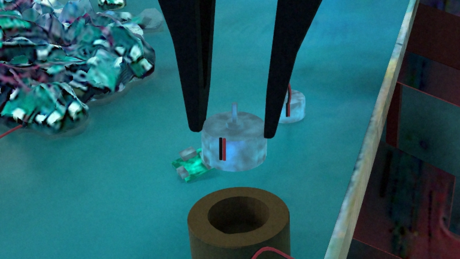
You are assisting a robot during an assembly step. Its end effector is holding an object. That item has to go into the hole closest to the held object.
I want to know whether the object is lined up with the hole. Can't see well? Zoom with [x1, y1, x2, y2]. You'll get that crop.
[150, 30, 360, 240]
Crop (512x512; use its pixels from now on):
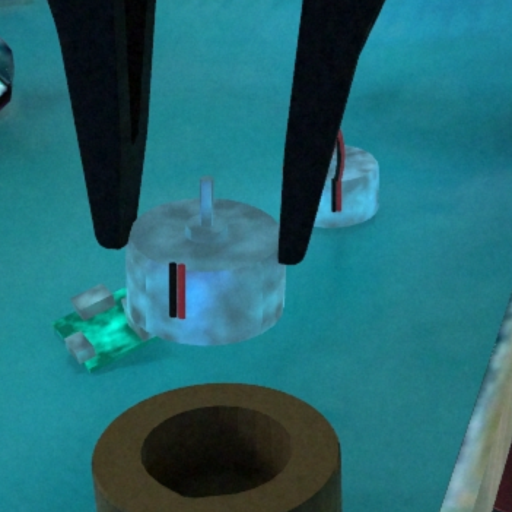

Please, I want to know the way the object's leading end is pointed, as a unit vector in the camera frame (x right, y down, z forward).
[-0.01, 0.87, 0.49]

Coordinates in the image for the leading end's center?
(205, 302)

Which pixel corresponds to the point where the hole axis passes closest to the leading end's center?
(205, 301)

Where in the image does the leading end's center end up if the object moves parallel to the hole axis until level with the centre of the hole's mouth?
(215, 451)

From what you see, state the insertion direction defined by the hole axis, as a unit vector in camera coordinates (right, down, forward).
[0.06, 0.88, 0.46]

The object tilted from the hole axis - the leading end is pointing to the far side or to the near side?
Far side

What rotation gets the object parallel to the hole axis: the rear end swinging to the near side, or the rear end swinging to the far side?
Far side

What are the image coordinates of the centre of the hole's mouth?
(215, 450)

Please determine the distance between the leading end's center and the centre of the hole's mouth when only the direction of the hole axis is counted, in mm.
28 mm

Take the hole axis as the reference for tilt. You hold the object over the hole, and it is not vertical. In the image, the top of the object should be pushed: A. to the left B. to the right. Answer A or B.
A

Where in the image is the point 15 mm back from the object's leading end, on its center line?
(206, 215)
